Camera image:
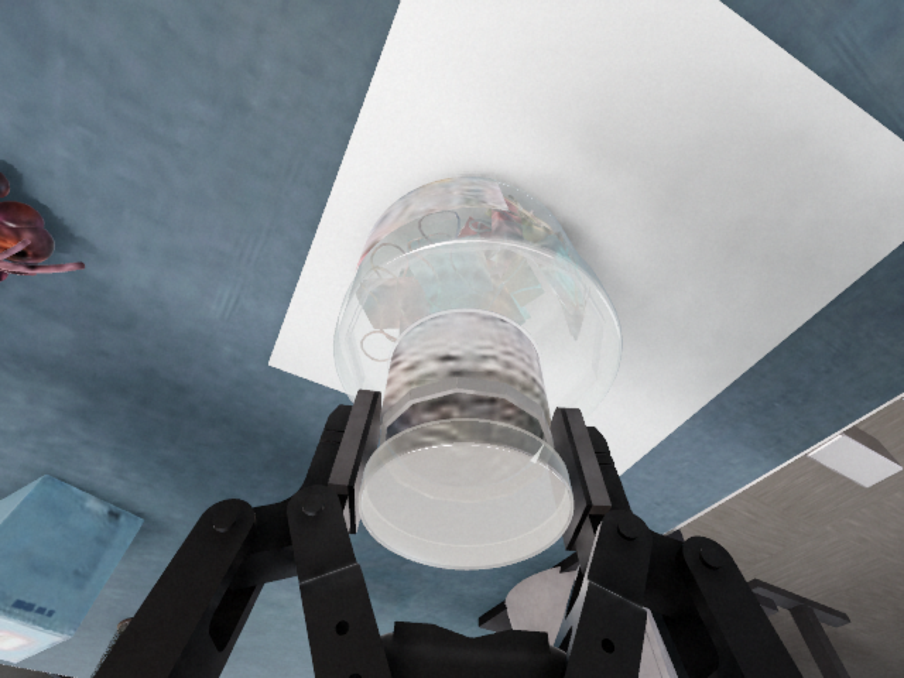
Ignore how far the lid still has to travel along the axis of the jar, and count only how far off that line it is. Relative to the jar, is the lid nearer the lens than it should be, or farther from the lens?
Farther
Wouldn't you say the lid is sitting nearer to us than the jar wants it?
No
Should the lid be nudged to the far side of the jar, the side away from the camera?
No
